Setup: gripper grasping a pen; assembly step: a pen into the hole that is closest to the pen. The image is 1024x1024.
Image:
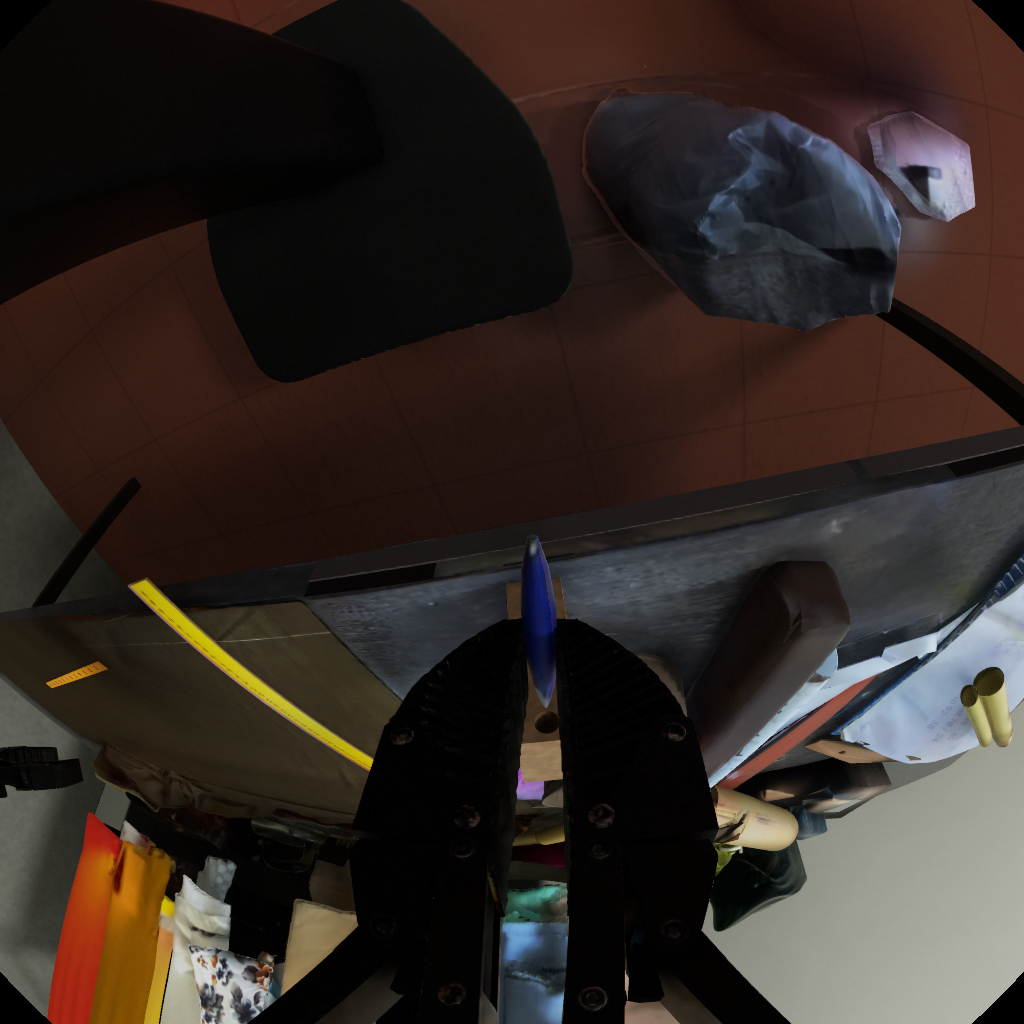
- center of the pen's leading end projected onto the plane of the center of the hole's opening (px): x=547, y=730
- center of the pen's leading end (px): x=545, y=706
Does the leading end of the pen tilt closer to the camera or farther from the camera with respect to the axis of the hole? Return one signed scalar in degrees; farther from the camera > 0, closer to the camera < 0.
+1
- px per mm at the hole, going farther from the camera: 2.2
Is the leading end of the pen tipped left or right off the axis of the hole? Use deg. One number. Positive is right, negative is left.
0
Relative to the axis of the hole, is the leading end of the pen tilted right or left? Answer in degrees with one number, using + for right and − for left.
0
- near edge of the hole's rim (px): x=547, y=733
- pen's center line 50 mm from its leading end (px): x=540, y=630
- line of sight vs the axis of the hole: 24 deg
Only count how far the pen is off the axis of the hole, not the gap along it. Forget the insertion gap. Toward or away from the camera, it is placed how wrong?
Too much toward the camera
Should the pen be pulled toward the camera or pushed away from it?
pushed
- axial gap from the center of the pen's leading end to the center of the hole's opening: 22.6 mm
